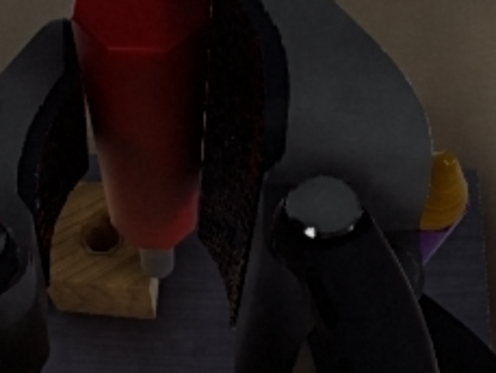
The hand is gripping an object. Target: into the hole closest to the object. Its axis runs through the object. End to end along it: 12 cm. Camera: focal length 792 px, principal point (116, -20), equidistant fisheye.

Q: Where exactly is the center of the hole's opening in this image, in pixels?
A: (100, 232)
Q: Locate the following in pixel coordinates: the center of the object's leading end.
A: (157, 264)
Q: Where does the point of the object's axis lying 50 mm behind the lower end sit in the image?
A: (153, 194)
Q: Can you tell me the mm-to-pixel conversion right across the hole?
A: 3.7
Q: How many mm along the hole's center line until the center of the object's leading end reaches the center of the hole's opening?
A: 5 mm
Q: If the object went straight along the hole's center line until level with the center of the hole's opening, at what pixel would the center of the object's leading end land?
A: (158, 269)
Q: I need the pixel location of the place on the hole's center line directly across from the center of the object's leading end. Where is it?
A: (99, 226)
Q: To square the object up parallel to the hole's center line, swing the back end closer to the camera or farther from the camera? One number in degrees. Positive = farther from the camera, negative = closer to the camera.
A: 2
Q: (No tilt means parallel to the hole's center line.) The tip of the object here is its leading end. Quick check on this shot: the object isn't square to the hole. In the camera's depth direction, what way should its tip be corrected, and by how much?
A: Toward the camera, 2°
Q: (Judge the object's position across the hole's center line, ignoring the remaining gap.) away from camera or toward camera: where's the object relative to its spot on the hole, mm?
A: toward camera, 14 mm
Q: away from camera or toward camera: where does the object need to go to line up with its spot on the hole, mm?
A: away from camera, 14 mm
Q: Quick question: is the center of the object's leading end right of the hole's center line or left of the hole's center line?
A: Right
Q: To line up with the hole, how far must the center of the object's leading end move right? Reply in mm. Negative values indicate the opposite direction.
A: -13
